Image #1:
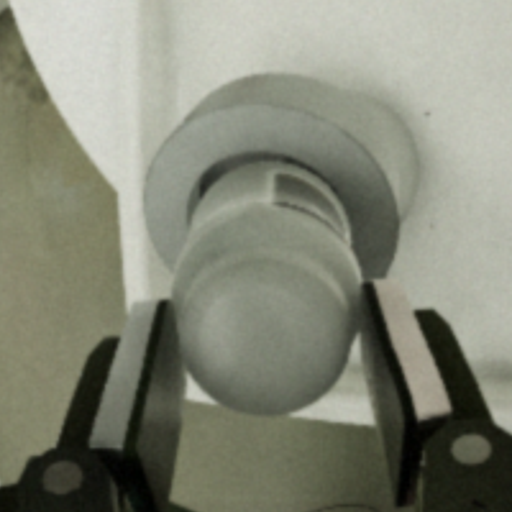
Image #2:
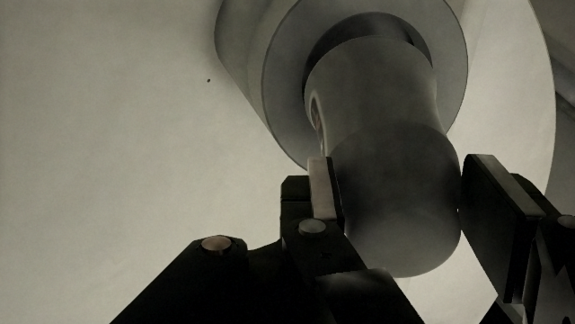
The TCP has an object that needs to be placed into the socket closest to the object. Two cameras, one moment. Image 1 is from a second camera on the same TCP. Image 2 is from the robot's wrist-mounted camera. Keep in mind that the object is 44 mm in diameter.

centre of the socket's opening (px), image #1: (266, 227)
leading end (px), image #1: (270, 240)
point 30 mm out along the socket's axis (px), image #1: (242, 290)
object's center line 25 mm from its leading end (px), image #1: (268, 267)
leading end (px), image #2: (369, 93)
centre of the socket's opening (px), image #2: (368, 82)
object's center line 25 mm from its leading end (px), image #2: (380, 137)
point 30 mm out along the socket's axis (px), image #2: (402, 104)
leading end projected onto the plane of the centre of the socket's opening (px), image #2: (360, 87)
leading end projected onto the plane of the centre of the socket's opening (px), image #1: (276, 223)

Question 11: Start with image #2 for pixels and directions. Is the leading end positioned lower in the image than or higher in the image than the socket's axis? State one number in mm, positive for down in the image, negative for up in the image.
2

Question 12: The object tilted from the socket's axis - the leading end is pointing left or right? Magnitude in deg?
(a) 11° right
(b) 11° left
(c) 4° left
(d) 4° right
a

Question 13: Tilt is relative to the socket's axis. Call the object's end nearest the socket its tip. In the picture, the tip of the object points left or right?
right

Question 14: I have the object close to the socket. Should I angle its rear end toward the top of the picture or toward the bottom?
Top

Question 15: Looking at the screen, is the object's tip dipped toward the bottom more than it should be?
No

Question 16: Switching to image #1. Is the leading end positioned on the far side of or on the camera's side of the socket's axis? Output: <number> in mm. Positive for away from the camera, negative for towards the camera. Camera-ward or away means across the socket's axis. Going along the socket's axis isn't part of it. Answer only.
-2

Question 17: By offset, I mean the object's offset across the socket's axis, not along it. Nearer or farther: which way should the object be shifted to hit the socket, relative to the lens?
Farther
